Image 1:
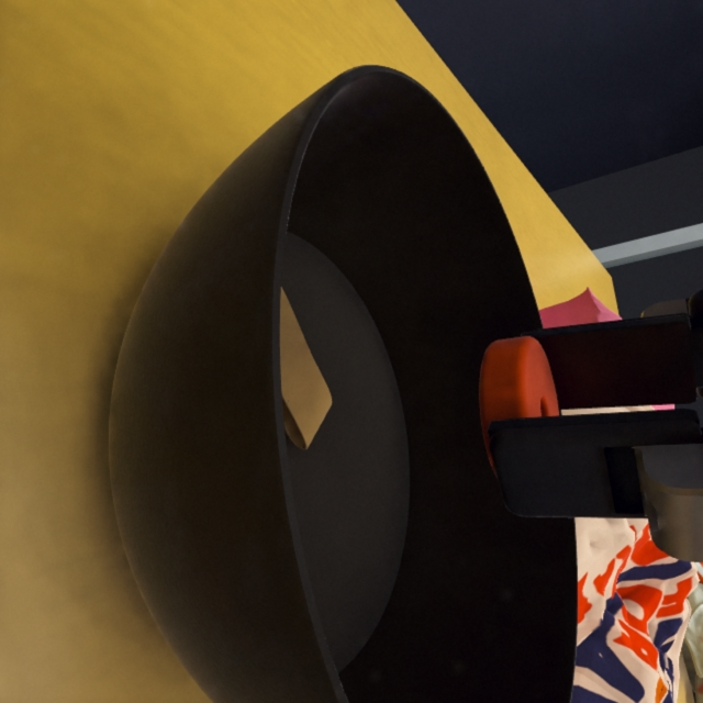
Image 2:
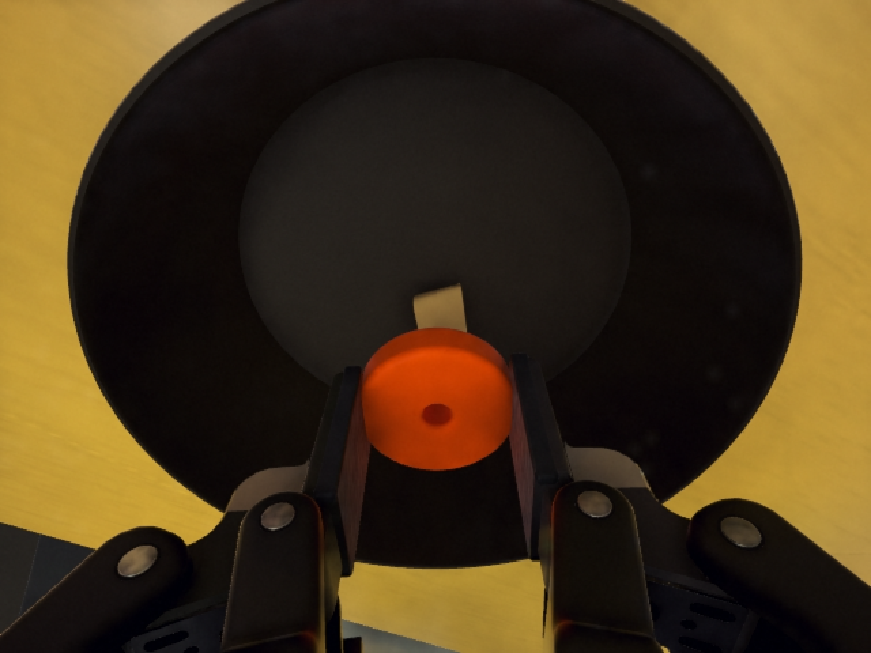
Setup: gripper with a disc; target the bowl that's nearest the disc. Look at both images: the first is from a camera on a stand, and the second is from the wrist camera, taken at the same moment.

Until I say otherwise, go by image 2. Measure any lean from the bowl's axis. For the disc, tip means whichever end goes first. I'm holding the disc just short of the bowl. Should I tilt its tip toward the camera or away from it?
Toward the camera.
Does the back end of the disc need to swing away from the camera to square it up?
Yes
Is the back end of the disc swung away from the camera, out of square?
No
